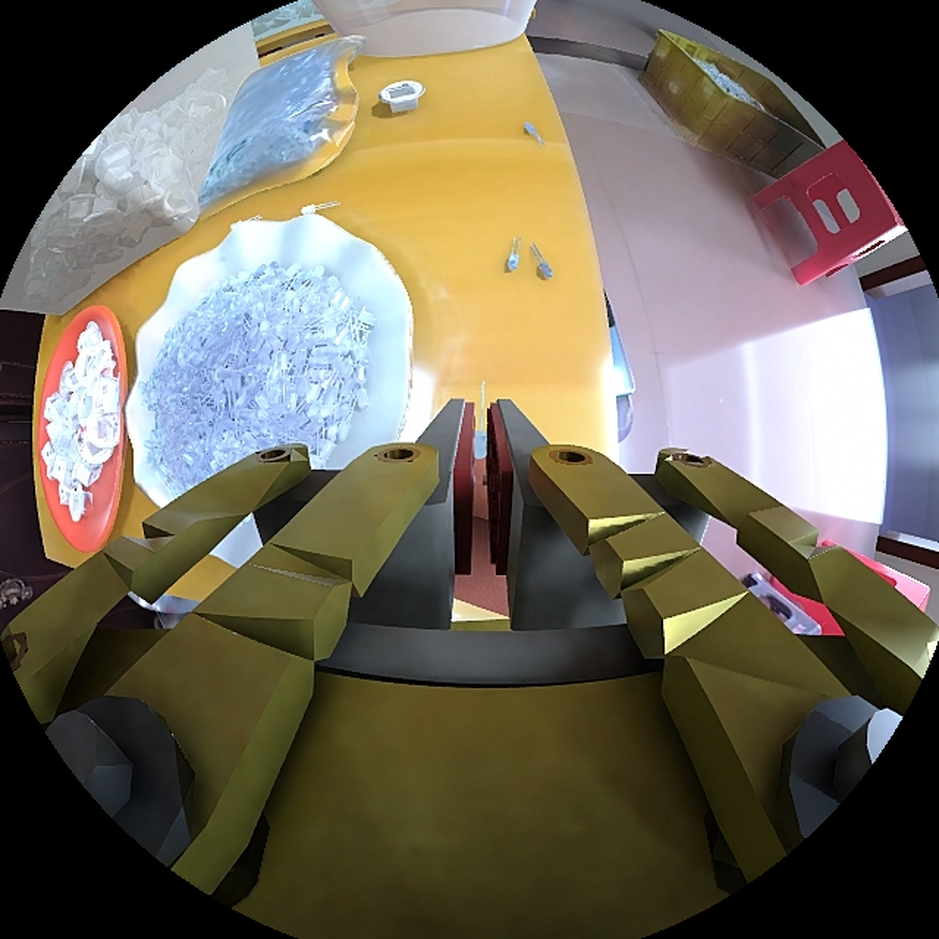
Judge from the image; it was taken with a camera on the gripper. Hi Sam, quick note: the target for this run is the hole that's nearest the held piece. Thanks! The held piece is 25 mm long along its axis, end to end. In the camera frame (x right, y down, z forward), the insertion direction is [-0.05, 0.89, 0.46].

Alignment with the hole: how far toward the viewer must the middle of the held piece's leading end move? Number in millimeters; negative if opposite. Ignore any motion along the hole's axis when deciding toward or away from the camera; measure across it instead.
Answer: -6.4
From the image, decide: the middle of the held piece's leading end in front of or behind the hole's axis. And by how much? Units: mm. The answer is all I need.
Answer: in front, 6.4 mm
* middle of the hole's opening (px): [483, 479]
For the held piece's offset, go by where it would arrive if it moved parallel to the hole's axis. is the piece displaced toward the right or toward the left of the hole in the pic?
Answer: toward the left
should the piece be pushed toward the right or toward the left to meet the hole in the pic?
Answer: toward the right
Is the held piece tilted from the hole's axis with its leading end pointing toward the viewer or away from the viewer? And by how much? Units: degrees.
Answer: toward, 4°
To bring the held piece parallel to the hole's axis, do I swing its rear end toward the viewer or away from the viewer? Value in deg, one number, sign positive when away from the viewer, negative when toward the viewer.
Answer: -4
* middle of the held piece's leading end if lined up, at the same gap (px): [486, 450]
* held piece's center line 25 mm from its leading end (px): [482, 380]
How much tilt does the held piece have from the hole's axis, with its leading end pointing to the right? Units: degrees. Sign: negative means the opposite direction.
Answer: 1
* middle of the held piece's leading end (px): [479, 458]
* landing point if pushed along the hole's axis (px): [477, 488]
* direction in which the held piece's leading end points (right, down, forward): [-0.03, 0.92, 0.39]
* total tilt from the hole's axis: 4°
